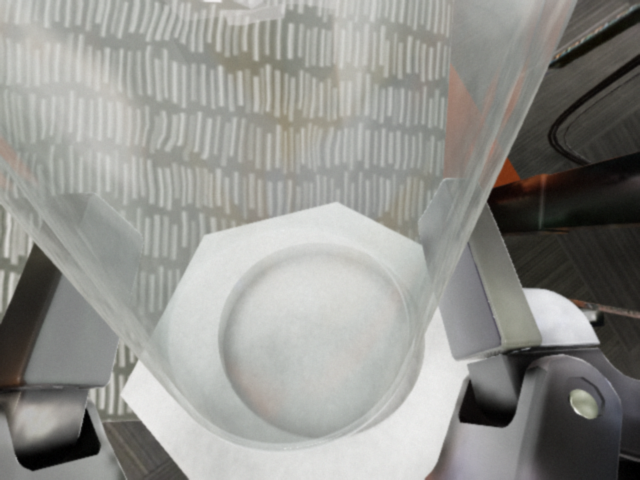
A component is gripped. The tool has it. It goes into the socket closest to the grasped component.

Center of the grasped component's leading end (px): (291, 310)
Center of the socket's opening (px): (322, 318)
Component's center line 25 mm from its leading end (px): (286, 261)
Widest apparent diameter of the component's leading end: 250 px
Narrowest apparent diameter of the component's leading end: 221 px
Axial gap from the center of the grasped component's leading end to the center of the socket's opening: 22.8 mm
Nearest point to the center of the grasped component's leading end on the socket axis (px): (325, 288)
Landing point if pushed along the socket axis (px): (293, 338)
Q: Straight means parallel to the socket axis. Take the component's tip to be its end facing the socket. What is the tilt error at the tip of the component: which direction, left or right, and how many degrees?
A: Right, 2°
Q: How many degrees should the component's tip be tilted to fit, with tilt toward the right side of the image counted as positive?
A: -2°
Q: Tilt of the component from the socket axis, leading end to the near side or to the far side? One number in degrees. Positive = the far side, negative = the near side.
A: -3
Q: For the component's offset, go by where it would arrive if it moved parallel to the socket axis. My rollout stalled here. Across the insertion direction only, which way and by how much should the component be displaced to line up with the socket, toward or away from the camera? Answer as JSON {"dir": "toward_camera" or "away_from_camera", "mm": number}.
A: {"dir": "away_from_camera", "mm": 9.0}
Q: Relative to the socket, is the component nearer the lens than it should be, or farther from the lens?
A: Nearer
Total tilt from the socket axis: 4°
